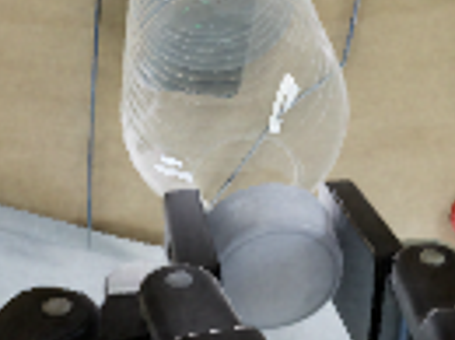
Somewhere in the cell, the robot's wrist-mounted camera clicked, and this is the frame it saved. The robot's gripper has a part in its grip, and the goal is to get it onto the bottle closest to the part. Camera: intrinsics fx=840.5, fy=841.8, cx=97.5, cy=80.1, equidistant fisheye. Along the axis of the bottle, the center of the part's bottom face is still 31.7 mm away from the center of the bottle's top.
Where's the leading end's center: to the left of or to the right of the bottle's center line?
Right
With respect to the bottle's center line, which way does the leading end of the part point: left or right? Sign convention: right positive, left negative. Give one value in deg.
-4
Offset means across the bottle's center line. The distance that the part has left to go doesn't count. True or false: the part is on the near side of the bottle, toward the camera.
True
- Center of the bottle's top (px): (246, 187)
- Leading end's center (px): (263, 242)
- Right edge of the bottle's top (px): (305, 176)
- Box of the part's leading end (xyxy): [192, 183, 333, 296]
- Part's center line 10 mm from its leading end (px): (272, 274)
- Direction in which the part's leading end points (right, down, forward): [-0.01, -0.45, 0.89]
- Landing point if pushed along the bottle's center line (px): (249, 160)
